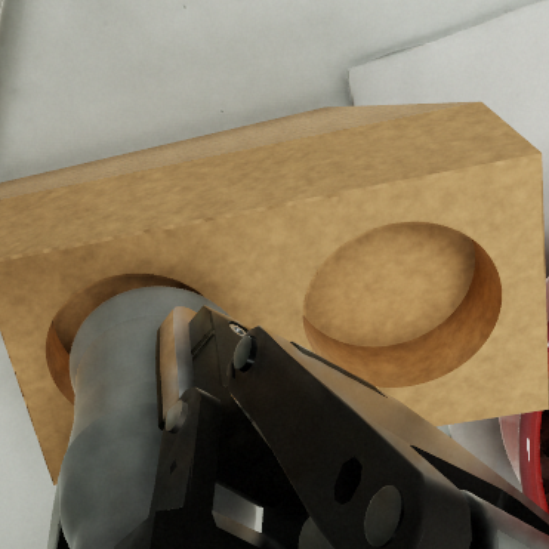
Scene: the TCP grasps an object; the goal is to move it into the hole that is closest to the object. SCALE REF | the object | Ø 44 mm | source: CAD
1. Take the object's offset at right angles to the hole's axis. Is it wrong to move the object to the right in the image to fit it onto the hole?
Yes
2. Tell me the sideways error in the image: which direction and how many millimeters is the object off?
Right, 5 mm
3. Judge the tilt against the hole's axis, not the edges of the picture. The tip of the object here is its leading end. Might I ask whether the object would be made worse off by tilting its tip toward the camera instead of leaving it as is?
No
